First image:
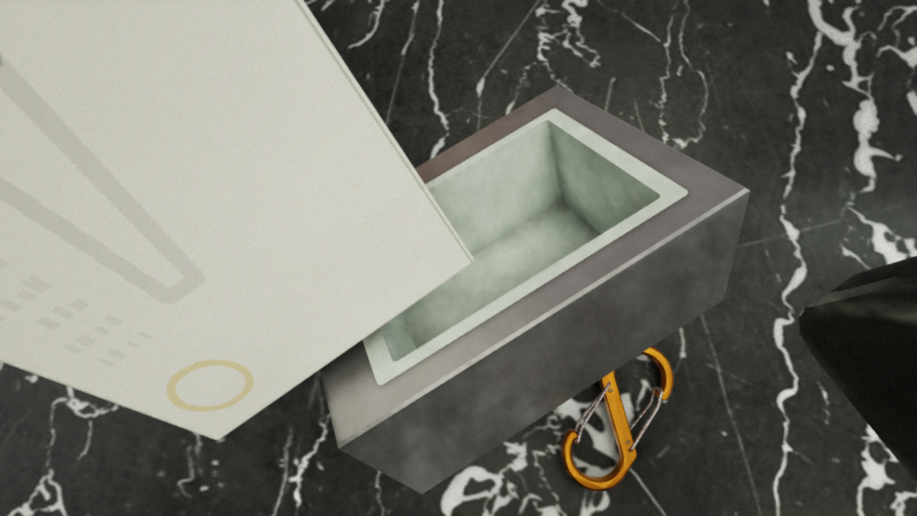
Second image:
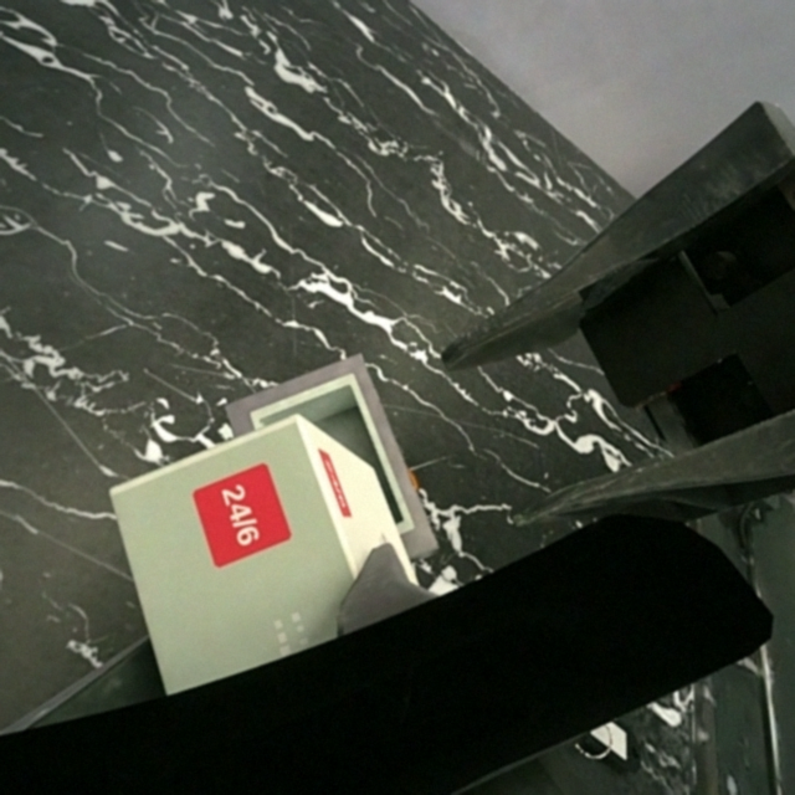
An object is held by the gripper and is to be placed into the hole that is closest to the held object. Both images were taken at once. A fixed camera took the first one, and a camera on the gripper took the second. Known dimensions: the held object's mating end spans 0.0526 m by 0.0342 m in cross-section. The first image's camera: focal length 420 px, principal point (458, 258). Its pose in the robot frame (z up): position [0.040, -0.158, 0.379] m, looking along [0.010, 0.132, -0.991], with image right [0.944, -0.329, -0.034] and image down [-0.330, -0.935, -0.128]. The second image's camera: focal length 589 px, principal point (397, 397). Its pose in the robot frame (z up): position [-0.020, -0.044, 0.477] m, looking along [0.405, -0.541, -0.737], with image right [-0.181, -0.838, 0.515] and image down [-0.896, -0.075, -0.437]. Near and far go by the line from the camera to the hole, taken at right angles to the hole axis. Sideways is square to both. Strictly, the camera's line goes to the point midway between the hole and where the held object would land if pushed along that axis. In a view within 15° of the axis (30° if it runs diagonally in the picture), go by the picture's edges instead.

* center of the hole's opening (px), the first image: (483, 220)
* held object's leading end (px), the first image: (330, 289)
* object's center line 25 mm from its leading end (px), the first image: (227, 200)
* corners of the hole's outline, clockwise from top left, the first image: (344, 239), (547, 119), (663, 196), (393, 363)
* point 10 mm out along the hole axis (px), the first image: (468, 184)
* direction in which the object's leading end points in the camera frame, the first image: [0.42, 0.59, 0.69]
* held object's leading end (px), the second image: (354, 556)
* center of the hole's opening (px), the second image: (329, 468)
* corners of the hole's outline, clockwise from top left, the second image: (258, 419), (350, 383), (404, 520), (306, 560)
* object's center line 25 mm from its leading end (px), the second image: (342, 562)
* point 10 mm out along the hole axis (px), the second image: (324, 463)
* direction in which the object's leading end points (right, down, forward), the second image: [0.07, 0.20, 0.98]
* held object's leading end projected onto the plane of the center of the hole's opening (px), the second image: (355, 557)
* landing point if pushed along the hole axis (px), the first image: (340, 299)
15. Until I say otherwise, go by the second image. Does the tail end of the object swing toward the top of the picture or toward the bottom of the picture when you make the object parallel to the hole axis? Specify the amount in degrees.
6 degrees up
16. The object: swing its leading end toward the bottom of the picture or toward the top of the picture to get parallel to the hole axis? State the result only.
down
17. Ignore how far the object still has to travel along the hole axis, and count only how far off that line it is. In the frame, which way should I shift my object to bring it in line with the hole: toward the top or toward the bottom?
top
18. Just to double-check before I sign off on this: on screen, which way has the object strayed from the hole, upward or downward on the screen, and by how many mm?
Downward, 31.3 mm
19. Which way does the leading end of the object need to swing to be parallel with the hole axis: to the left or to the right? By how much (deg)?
1 degree left
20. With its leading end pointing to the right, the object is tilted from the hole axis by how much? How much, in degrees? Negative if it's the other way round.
1
